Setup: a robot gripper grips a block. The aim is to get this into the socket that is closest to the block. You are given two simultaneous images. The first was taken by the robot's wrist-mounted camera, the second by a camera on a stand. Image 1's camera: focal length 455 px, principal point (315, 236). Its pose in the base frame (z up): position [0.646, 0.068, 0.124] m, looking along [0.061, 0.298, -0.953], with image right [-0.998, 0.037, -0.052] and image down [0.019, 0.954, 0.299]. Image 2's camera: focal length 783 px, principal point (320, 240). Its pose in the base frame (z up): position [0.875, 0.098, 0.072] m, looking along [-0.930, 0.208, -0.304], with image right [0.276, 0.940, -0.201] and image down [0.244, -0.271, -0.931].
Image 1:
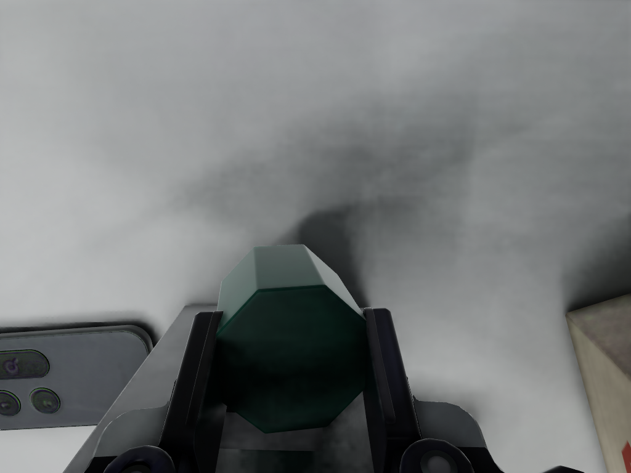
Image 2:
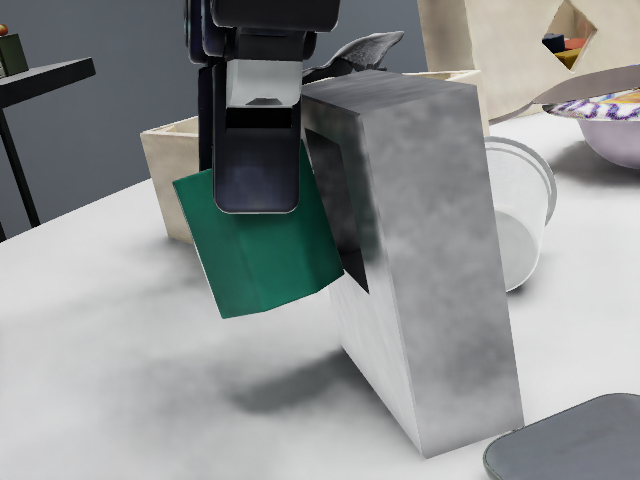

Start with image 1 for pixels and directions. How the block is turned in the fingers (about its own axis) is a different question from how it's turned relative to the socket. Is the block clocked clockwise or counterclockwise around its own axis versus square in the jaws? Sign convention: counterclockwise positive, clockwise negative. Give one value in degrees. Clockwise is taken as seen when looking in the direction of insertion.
6
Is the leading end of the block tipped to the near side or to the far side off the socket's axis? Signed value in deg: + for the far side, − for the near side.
-3
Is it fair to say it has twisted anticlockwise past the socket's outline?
Yes
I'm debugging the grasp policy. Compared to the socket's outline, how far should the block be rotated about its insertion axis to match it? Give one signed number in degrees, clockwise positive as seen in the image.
11°
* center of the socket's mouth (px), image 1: (258, 396)
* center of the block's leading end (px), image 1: (289, 386)
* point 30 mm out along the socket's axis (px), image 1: (252, 301)
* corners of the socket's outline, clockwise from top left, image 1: (211, 355), (326, 357), (321, 451), (167, 447)
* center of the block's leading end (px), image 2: (319, 206)
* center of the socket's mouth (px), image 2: (335, 206)
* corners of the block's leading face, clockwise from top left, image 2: (292, 141), (304, 137), (347, 274), (332, 268)
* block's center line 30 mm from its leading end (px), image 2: (219, 239)
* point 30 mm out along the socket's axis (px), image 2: (230, 235)
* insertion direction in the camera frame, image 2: [0.95, -0.26, 0.18]
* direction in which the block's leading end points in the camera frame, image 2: [0.93, -0.32, 0.18]
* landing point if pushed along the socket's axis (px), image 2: (327, 203)
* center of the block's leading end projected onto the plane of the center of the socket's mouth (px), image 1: (289, 394)
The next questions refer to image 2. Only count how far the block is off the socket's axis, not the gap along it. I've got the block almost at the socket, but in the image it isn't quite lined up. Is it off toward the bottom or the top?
top
